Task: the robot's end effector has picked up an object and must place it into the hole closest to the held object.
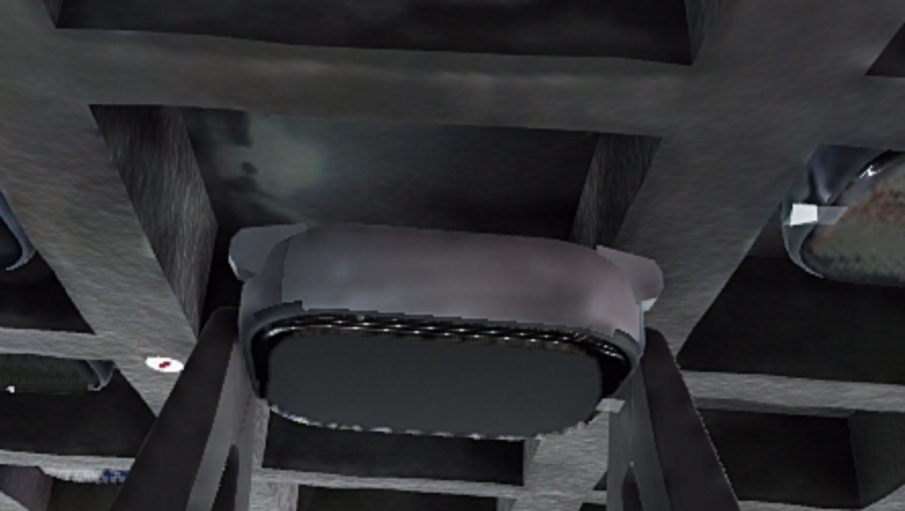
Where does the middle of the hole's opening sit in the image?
x=376, y=259
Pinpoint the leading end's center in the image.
x=437, y=284
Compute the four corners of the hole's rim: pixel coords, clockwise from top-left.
x=81, y=97, x=665, y=133, x=567, y=364, x=194, y=339
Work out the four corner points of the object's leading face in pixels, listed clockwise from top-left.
x=275, y=205, x=626, y=232, x=562, y=345, x=287, y=325
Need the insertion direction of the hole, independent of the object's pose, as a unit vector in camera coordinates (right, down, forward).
[0.07, -0.89, 0.44]
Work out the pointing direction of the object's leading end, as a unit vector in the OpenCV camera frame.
[0.05, -0.90, 0.44]
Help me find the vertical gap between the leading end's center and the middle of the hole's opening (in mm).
3.6
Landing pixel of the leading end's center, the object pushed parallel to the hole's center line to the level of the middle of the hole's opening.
x=438, y=259
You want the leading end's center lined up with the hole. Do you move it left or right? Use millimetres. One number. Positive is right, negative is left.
-7.9
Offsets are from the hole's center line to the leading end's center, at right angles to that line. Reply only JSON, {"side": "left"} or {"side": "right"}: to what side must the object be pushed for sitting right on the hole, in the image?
{"side": "left"}
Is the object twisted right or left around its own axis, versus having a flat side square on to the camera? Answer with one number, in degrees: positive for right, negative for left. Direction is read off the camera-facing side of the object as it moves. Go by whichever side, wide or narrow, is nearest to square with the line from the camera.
5
